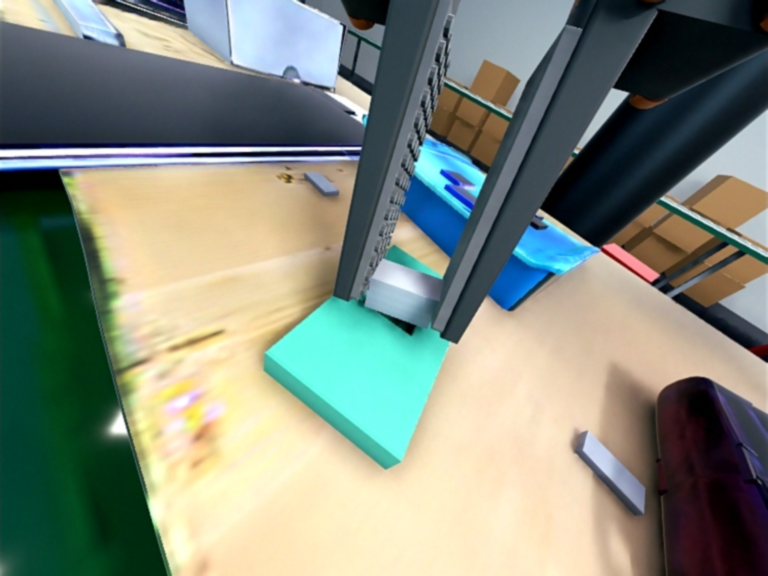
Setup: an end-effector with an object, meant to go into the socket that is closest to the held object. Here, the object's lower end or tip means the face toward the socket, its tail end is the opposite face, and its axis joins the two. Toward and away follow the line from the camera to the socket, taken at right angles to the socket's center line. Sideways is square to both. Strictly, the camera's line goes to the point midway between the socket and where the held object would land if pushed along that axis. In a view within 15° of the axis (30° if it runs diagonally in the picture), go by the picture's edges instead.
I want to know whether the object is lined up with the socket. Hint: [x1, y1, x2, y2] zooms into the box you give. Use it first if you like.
[310, 270, 430, 390]
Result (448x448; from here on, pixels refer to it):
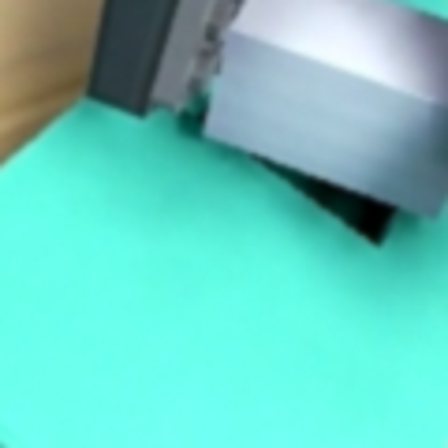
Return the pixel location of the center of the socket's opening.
[306, 140]
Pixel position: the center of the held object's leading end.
[333, 135]
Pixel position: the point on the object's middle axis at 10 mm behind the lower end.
[364, 50]
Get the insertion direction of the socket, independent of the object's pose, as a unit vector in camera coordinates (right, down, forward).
[-0.35, 0.66, 0.66]
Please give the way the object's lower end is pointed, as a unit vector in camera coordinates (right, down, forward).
[-0.20, 0.71, 0.67]
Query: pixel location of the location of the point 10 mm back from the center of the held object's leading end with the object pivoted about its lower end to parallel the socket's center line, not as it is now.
[383, 56]
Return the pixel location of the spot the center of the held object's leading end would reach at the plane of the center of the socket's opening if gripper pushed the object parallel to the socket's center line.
[314, 165]
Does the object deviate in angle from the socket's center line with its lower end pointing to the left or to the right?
right
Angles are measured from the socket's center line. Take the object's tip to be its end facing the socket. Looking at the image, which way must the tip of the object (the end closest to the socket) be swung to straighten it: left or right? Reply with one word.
left
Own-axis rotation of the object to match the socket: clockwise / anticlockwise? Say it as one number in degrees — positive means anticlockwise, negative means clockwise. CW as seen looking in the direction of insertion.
-12
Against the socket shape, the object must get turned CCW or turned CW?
CW
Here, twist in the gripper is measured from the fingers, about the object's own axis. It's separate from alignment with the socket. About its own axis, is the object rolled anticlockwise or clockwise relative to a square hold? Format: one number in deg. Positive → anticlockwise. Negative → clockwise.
1
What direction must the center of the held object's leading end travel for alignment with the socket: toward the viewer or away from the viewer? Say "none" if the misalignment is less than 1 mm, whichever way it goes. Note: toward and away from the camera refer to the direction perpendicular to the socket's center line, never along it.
away
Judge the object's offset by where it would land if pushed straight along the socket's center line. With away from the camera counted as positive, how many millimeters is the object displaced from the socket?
-2.1 mm
